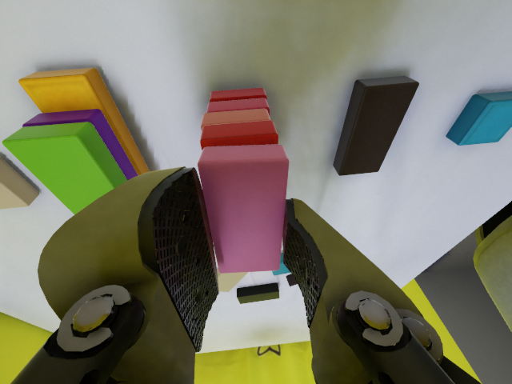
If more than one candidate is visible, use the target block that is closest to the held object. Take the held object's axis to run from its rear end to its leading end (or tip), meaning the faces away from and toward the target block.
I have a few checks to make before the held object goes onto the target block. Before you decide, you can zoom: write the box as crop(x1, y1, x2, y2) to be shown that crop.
crop(110, 60, 330, 280)
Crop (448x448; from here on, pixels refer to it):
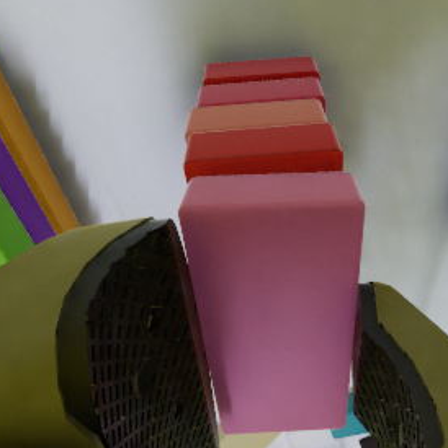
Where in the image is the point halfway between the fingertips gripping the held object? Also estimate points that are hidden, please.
(278, 302)
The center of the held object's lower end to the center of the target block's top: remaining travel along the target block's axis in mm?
7.7 mm
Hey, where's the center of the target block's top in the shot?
(275, 274)
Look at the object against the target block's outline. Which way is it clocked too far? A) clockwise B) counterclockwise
A
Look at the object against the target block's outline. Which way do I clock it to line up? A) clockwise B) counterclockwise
B
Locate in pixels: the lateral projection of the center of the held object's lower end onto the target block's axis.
(277, 299)
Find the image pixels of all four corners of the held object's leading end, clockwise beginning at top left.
(188, 174), (354, 169), (339, 386), (226, 392)
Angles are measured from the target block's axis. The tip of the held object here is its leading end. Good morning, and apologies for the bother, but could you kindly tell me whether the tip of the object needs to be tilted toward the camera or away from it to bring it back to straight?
Toward
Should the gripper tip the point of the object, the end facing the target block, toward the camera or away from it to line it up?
Toward the camera
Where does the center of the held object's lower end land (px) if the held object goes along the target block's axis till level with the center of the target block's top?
(276, 276)
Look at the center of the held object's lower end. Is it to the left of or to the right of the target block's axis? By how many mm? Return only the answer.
right, 0.2 mm
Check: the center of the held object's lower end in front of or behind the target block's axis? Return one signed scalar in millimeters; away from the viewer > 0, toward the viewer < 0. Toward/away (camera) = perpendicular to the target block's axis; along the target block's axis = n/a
0.6
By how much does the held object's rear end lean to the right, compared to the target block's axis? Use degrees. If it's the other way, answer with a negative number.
-3
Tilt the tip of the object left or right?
Left
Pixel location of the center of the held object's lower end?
(278, 301)
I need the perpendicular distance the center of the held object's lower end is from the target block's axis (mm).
0.6 mm
